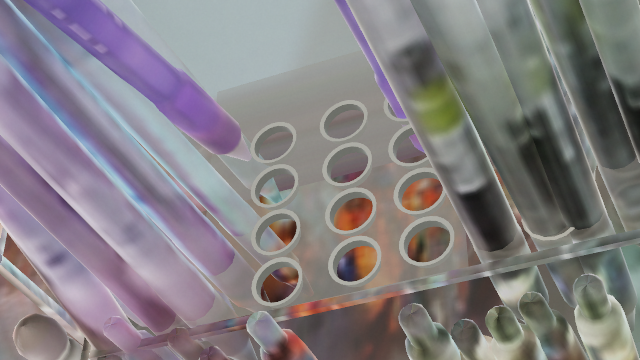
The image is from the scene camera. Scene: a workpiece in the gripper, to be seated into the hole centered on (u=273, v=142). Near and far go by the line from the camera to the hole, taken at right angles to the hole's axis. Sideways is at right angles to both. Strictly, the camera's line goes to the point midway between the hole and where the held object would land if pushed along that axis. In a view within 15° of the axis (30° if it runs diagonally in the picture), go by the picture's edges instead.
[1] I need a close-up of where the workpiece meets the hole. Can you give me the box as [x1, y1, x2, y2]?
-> [120, 60, 330, 270]
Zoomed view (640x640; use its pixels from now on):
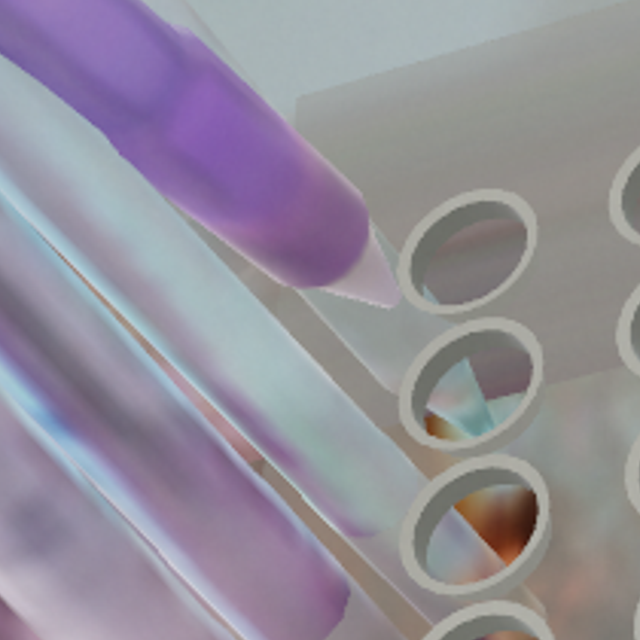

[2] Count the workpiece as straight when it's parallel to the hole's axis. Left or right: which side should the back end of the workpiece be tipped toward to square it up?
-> Right

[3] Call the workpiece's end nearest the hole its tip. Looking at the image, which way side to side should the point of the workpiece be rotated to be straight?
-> Left
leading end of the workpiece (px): [396, 302]
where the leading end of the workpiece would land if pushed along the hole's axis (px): [414, 325]
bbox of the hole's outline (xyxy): [408, 198, 525, 303]
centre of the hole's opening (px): [466, 250]

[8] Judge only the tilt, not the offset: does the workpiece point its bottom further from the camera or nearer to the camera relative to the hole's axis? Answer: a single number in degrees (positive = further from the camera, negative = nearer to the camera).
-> +12

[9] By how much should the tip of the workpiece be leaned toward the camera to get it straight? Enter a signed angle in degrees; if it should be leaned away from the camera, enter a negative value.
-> 12°
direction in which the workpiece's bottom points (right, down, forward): [0.38, 0.35, 0.86]

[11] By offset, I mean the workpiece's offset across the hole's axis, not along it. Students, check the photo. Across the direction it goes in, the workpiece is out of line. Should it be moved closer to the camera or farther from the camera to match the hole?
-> Farther

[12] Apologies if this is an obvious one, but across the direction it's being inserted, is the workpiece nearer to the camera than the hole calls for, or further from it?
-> nearer
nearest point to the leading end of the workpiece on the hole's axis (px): [449, 226]
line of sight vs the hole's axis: 46°
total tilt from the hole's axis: 14°
